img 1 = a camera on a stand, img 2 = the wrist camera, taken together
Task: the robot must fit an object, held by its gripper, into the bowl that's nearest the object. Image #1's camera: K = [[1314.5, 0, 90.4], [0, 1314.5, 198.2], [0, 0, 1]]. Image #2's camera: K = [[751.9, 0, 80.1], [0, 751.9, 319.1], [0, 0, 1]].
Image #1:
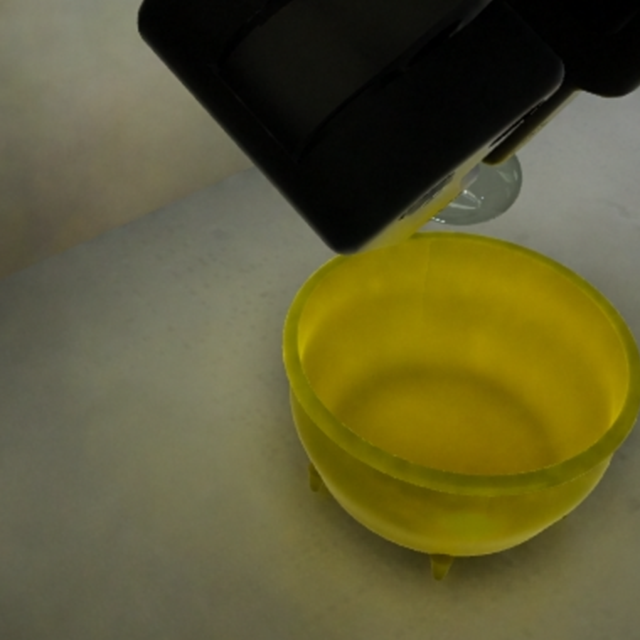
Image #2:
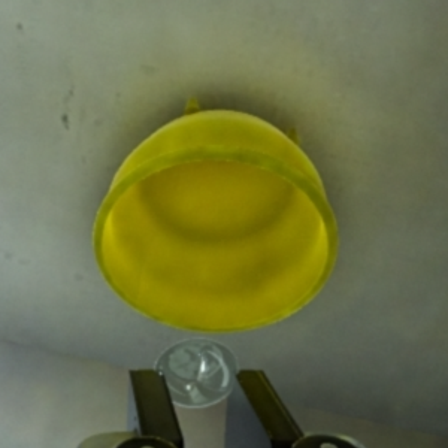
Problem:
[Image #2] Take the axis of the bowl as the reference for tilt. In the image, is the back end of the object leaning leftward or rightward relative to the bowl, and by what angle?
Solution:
Rightward, 10°

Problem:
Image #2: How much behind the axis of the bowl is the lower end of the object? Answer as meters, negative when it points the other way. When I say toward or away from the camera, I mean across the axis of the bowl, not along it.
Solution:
+0.0060

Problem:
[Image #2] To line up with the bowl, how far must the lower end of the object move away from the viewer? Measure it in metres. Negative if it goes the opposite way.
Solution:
-0.0060

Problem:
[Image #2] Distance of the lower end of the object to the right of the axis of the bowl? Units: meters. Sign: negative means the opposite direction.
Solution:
-0.0017

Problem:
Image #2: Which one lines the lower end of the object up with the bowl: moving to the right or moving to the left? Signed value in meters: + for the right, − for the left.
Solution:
+0.0017

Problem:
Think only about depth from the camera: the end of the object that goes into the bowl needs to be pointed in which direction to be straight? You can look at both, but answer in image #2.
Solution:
Toward the camera

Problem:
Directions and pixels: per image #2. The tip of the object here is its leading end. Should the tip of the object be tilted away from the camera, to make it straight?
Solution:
No
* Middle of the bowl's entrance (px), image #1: (459, 344)
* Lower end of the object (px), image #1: (455, 189)
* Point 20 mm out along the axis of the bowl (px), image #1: (473, 257)
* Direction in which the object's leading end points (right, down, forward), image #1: [0.17, 0.65, 0.74]
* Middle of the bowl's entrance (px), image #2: (211, 253)
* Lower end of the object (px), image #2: (194, 361)
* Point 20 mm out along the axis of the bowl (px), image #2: (206, 312)
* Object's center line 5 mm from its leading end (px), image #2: (197, 378)
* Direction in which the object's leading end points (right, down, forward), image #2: [-0.01, -0.71, 0.71]
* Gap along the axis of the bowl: 0.0298 m
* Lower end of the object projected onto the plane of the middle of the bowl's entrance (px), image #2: (202, 270)
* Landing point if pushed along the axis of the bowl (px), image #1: (436, 322)

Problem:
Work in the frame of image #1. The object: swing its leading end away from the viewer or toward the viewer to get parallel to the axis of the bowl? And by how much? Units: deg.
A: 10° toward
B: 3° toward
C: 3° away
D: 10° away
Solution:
A

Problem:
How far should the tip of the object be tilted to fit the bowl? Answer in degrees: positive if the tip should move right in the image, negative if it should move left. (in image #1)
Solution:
-3°

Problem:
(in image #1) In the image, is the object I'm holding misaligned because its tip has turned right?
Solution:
Yes
